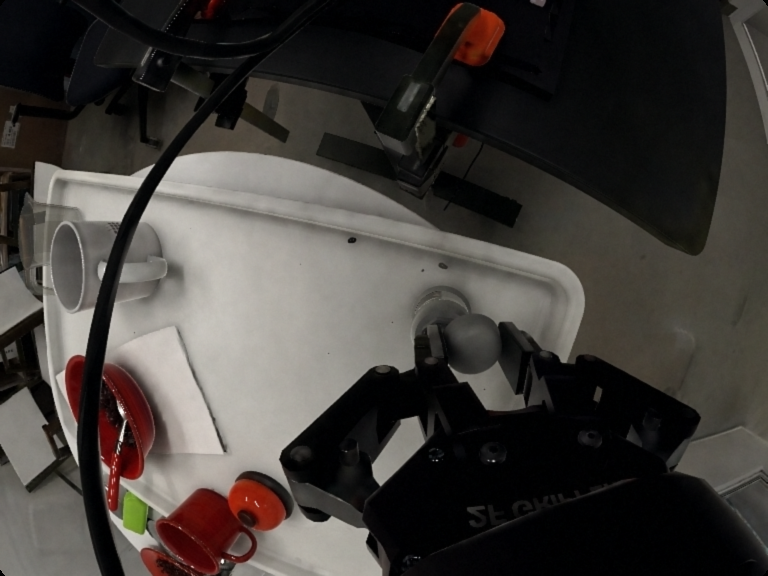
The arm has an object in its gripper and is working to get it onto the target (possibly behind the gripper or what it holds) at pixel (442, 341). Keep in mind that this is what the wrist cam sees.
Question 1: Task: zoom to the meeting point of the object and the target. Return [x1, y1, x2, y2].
[390, 250, 570, 430]
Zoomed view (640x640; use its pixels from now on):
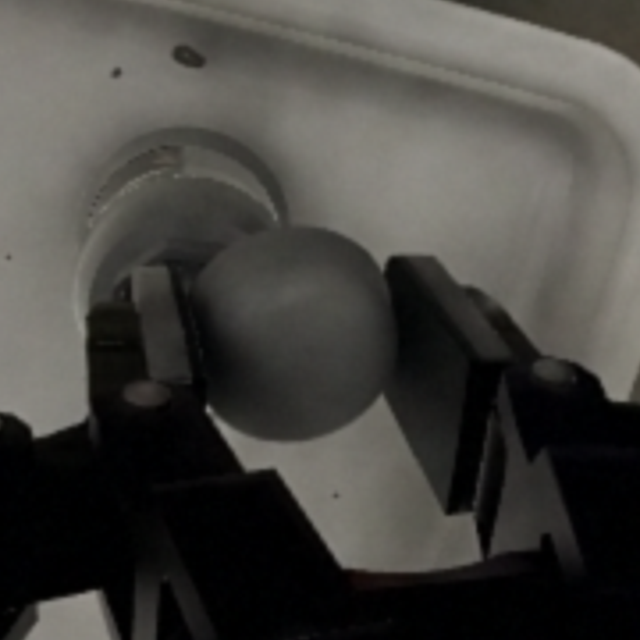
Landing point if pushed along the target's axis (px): [281, 306]
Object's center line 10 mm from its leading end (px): [299, 360]
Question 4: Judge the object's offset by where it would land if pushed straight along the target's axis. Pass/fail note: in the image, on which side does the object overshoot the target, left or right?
Right
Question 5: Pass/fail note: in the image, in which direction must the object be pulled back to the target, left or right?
Left
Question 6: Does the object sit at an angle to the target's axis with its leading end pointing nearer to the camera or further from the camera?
Nearer
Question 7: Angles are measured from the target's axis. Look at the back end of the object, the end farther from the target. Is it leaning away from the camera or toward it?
Away
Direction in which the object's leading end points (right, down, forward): [0.05, -0.38, 0.92]
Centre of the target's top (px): [185, 326]
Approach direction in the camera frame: [0.16, -0.13, 0.98]
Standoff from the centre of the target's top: 8.7 mm
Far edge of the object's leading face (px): [296, 408]
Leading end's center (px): [286, 322]
